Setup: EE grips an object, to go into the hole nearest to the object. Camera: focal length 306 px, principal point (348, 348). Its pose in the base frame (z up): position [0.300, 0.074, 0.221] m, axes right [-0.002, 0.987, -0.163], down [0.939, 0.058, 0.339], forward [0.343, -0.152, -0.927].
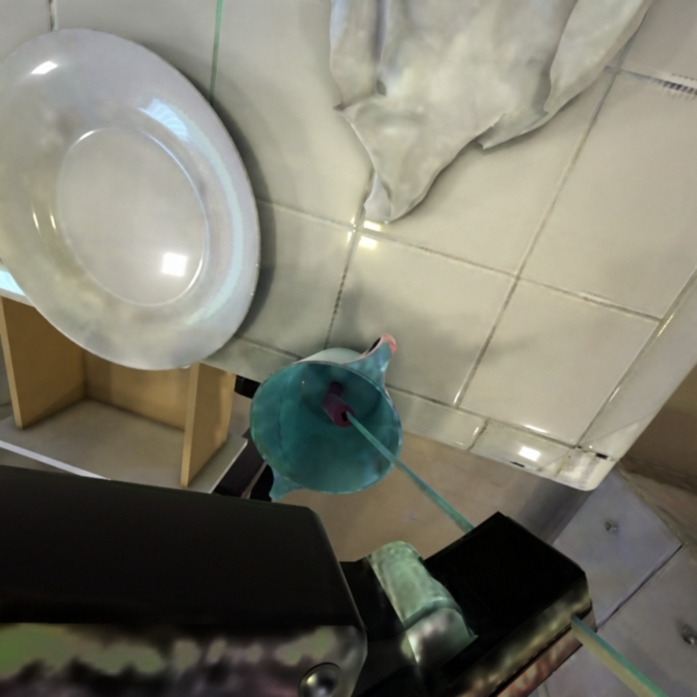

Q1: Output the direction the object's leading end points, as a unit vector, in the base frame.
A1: [0.26, -0.46, -0.85]
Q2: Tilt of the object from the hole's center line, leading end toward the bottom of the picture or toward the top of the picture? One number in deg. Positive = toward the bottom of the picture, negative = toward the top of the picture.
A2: 0
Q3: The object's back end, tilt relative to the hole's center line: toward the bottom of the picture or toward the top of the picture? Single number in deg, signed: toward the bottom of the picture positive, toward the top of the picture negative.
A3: 0
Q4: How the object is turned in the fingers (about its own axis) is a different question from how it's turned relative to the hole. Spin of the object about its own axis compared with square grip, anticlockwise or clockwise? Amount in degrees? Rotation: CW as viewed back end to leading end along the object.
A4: Unclear from this view: somewhere between 22 degrees clockwise and 10 degrees anticlockwise. A closer look or another angle would help.
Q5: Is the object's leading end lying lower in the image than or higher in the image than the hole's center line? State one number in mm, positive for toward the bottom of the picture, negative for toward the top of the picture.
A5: -2
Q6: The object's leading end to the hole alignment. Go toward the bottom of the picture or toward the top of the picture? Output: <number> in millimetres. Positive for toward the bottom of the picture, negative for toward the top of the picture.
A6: 2
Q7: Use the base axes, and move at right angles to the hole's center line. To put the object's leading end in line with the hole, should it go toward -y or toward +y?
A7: -y
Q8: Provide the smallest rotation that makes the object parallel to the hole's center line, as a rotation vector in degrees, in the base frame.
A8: [1, 0, 0]
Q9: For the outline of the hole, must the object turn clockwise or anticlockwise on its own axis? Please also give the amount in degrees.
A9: Unclear from this view: probably between 27 degrees clockwise and 5 degrees anticlockwise. A closer look or another angle would help.
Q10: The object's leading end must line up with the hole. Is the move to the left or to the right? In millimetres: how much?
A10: left, 1 mm
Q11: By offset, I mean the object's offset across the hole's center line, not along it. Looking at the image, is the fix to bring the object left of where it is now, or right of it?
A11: The fix is to bring it left.
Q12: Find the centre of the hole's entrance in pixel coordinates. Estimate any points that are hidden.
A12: (344, 416)
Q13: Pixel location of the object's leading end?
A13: (347, 414)
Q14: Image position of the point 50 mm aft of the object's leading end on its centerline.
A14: (381, 445)
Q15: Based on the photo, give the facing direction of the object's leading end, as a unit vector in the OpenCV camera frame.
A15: [-0.31, -0.07, 0.95]
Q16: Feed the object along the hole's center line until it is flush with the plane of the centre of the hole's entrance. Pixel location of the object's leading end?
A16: (346, 413)
